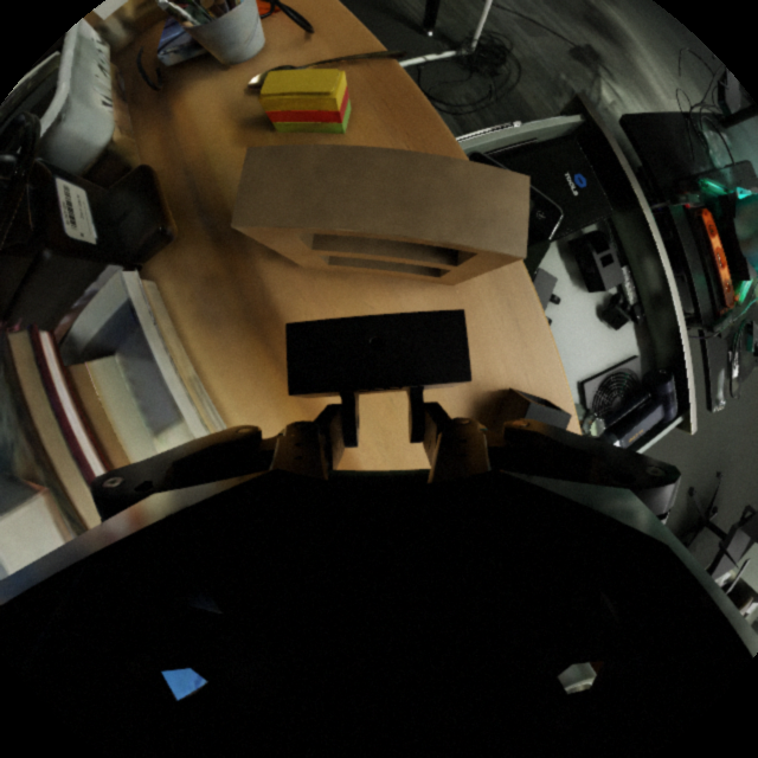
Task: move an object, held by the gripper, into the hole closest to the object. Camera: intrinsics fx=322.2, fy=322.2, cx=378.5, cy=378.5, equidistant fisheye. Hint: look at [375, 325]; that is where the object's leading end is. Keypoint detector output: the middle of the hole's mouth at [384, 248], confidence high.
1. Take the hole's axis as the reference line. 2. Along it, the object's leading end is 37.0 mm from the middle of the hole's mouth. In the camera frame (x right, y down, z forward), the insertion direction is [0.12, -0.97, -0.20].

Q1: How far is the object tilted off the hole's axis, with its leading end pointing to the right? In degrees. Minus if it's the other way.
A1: -11

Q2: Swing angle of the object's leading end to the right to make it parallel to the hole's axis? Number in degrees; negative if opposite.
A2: 11

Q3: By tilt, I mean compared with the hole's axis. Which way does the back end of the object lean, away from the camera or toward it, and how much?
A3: Toward the camera, 17 degrees.

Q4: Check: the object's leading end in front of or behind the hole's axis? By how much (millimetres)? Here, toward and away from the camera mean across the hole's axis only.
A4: Can't tell exactly from this view: probably between 7 mm in front and 5 mm behind. A closer look or another angle would help.
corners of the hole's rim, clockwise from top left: [291, 232], [478, 253], [457, 266], [311, 249]
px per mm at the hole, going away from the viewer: 0.4
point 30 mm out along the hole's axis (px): [377, 310]
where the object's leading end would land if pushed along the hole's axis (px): [384, 247]
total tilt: 20 degrees
